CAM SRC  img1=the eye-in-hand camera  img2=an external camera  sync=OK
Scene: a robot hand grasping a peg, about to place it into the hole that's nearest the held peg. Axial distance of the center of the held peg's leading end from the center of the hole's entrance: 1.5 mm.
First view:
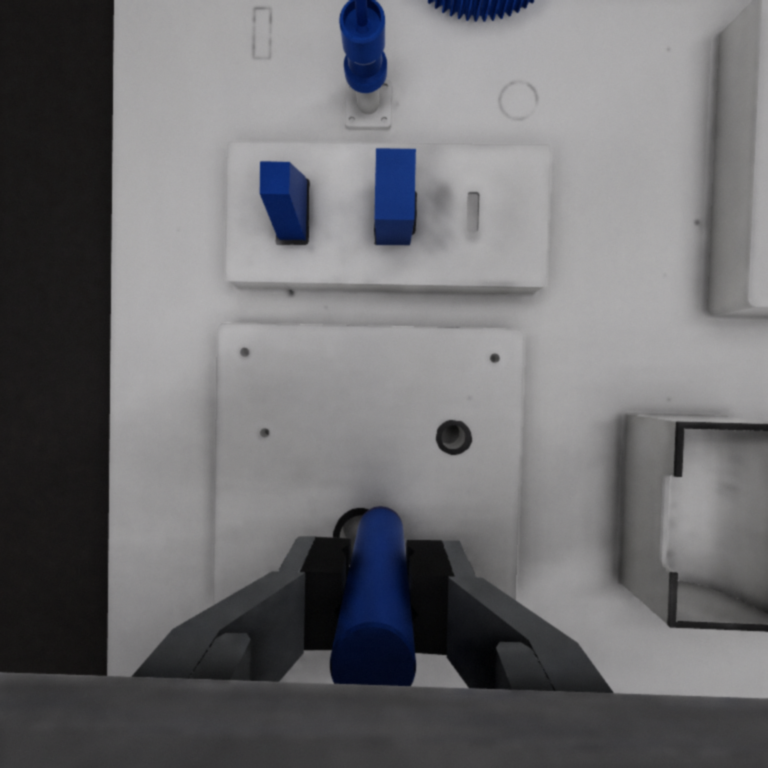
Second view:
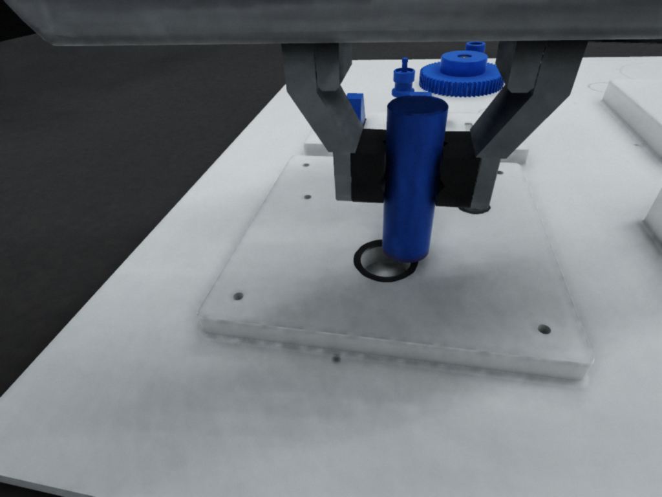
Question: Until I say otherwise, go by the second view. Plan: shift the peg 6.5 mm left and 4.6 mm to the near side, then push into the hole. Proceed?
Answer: Yes. It's already straight, so go ahead.
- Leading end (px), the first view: (380, 528)
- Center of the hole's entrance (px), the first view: (363, 538)
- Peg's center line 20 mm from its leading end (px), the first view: (378, 563)
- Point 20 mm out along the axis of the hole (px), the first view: (356, 576)
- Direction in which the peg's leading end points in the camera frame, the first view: [0.01, 0.00, 1.00]
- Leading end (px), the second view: (405, 248)
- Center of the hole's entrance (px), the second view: (385, 259)
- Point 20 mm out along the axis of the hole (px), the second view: (387, 211)
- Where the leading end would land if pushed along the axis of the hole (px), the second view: (405, 252)
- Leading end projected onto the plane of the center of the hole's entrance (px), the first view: (380, 525)
